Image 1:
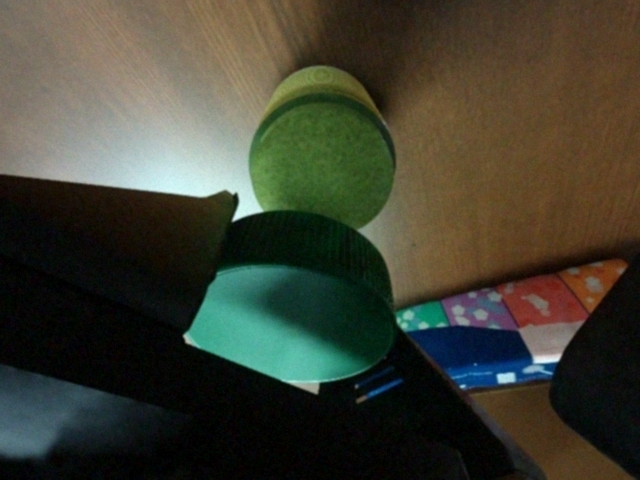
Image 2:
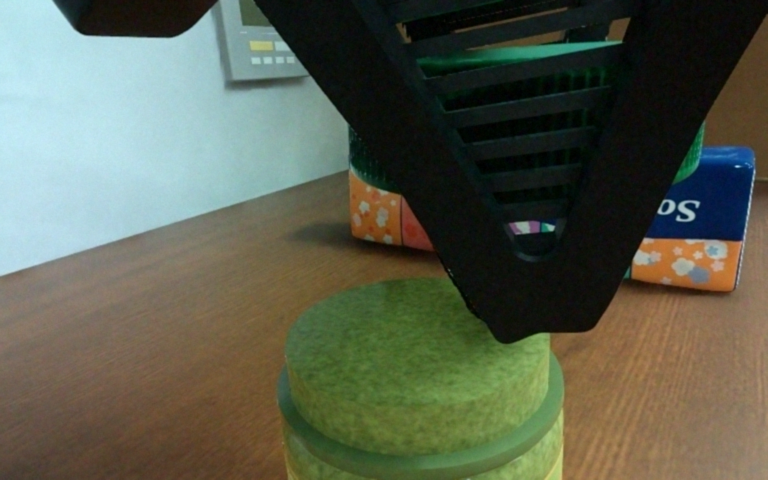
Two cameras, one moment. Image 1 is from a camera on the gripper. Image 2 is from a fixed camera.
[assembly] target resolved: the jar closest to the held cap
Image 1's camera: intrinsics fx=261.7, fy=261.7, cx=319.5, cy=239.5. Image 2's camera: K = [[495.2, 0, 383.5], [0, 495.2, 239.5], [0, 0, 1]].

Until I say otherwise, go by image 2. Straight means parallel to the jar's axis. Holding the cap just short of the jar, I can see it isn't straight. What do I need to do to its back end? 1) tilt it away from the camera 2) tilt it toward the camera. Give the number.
1

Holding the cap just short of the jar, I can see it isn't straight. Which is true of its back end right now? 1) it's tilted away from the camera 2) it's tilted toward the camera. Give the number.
2

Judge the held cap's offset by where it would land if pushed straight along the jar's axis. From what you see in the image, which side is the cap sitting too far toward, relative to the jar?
The right

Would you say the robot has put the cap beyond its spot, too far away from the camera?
Yes
